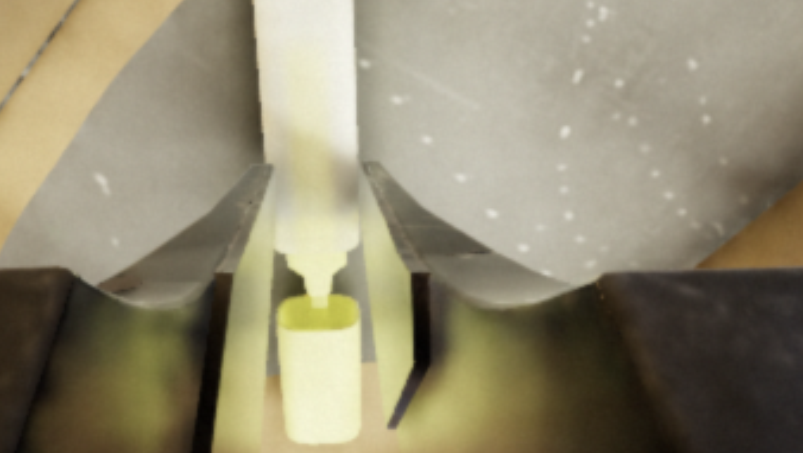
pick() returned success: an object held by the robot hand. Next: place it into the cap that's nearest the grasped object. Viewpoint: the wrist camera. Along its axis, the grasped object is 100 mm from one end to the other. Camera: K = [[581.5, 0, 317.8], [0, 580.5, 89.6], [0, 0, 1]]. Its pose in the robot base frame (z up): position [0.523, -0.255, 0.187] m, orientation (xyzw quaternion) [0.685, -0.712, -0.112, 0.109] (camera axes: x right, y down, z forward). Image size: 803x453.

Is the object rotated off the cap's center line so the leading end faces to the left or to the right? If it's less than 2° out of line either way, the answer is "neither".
neither
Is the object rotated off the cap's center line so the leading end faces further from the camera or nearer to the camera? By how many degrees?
further, 2°
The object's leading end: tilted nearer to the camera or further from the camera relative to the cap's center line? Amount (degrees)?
further, 2°
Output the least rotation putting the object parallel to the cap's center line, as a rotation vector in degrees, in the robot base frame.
[0, 2, 0]
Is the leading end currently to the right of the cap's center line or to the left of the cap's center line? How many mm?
right, 1 mm
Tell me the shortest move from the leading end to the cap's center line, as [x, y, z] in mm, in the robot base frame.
[0.0, 0.5, 0.1]
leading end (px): (319,306)
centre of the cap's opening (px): (317,312)
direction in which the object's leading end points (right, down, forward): [0.04, 0.94, 0.33]
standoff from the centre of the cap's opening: 2 mm
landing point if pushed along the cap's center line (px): (319,311)
